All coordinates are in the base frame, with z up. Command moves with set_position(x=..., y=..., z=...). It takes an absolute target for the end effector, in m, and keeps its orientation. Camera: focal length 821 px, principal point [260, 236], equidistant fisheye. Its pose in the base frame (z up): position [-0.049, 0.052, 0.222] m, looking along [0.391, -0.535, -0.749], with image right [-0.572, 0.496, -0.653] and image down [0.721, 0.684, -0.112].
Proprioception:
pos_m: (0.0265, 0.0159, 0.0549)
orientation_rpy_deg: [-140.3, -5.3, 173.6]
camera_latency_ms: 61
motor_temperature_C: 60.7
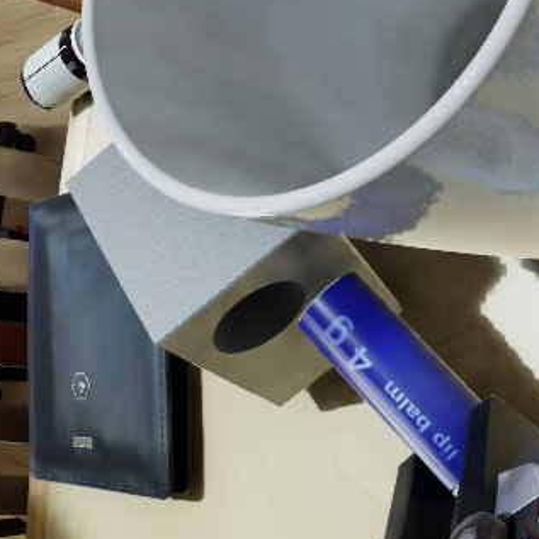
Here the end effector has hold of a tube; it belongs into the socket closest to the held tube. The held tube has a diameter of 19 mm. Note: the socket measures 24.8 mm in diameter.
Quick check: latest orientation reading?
[-140.3, -5.3, 173.6]
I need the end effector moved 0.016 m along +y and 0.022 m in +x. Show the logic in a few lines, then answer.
Now at (0.0265, 0.0159, 0.0549)
Move by (0.0220, 0.0160, 0.0000)
x: 0.0265 + 0.0220 = 0.0485
y: 0.0159 + 0.0160 = 0.0319
z: 0.0549 + 0.0000 = 0.0549
=> set_position(x=0.0485, y=0.0319, z=0.0549)
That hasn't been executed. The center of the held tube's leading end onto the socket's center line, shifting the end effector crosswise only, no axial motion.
set_position(x=0.0378, y=0.0159, z=0.0659)
